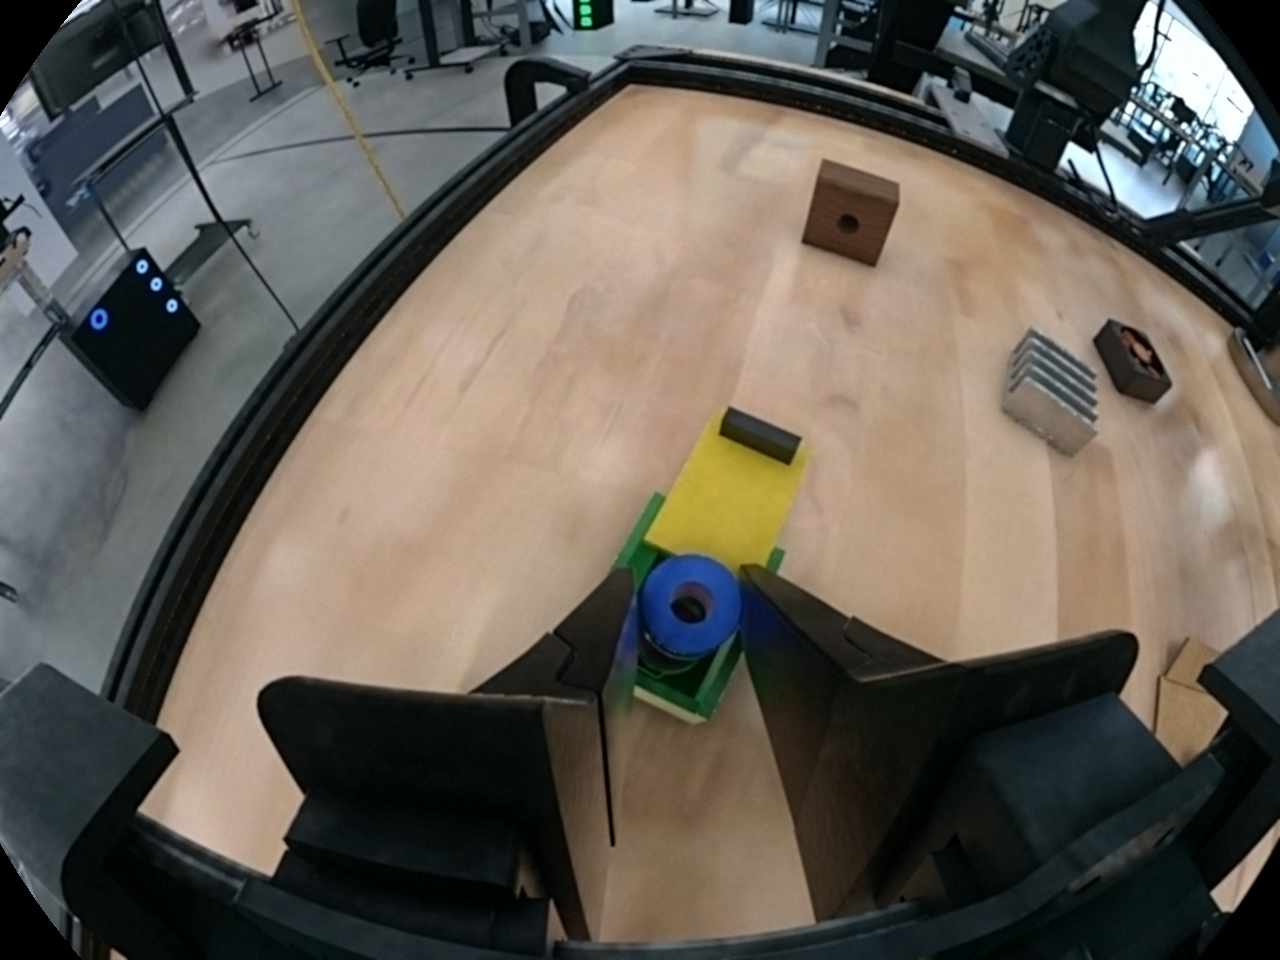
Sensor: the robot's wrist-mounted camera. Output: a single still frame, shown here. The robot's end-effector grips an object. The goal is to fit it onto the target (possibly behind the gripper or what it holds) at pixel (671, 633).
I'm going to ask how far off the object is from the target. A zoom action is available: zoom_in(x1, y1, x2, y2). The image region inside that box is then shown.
zoom_in(600, 540, 770, 710)
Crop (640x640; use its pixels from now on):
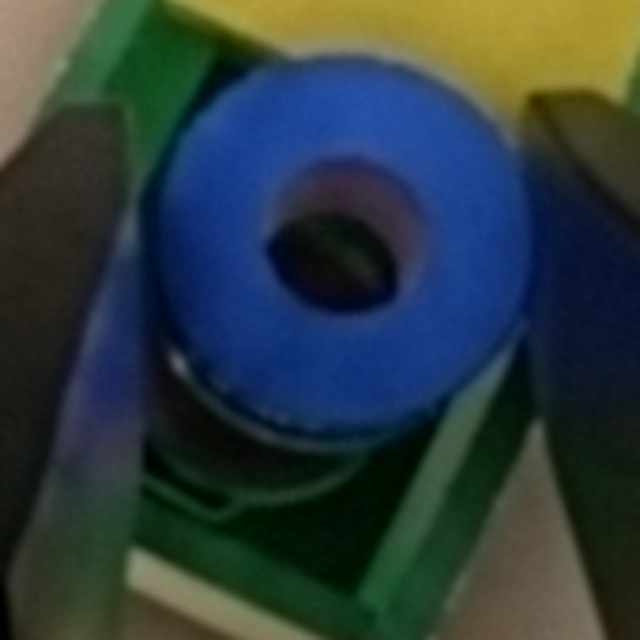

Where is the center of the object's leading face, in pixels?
[326, 281]

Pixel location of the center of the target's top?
[269, 353]

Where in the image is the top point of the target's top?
[266, 216]

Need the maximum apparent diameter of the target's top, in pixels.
285

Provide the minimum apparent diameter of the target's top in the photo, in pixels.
270

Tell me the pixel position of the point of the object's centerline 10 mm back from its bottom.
[340, 249]

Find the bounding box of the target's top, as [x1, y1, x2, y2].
[126, 218, 411, 492]

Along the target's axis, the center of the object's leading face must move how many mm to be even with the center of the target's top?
Unclear when looking along the axis: probably 6 to 20 mm. A look from the side would help.

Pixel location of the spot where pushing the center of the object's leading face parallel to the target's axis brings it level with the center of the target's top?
[305, 341]

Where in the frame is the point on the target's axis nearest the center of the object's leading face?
[285, 294]

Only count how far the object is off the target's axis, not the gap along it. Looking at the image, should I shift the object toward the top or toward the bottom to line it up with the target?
Shift it toward the bottom of the image.

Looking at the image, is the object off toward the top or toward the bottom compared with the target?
It's off toward the top of the image.

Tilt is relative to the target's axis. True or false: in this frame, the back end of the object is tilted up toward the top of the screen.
False

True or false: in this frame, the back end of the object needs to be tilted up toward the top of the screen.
True
